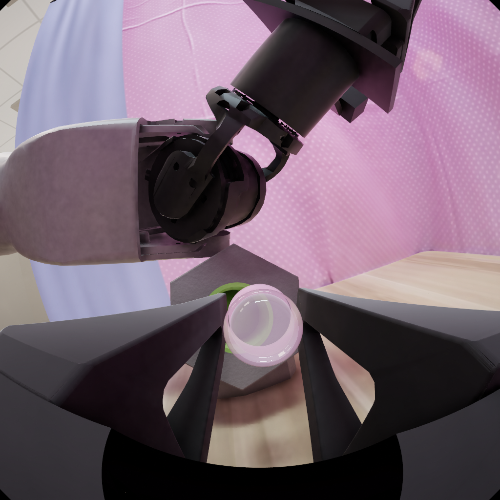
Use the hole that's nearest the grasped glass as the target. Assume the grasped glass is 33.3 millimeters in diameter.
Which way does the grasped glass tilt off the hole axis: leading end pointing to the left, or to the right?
Right
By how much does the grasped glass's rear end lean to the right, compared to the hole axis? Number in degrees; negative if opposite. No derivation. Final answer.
-8
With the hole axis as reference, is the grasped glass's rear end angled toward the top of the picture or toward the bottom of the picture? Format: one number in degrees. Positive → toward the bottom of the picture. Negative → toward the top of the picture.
+1
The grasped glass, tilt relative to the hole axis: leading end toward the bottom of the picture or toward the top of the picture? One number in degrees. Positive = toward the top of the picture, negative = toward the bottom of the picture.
+1
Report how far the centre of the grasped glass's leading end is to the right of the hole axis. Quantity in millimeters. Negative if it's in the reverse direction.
+11.2
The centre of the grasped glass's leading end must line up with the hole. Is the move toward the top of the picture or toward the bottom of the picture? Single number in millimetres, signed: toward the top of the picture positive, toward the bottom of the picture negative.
-1.5
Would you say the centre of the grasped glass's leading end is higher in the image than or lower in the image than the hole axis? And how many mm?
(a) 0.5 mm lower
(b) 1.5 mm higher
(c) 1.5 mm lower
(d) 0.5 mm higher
b
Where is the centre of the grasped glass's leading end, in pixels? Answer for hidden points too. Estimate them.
(259, 315)
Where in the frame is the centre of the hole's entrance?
(237, 318)
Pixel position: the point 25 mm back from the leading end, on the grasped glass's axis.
(260, 320)
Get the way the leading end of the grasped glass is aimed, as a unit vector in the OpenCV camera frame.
[0.02, 0.20, 0.98]
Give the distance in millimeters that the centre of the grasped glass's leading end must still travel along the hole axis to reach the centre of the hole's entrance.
Hard to tell when looking along the axis: about 0 to 14 mm. A side view would help.
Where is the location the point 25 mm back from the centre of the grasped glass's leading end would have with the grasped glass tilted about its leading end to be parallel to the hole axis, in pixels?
(269, 318)
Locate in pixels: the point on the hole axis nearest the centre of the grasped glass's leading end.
(238, 318)
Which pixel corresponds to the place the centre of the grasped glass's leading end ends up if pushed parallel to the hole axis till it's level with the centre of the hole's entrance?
(258, 315)
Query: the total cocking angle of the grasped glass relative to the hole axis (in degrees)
8 deg
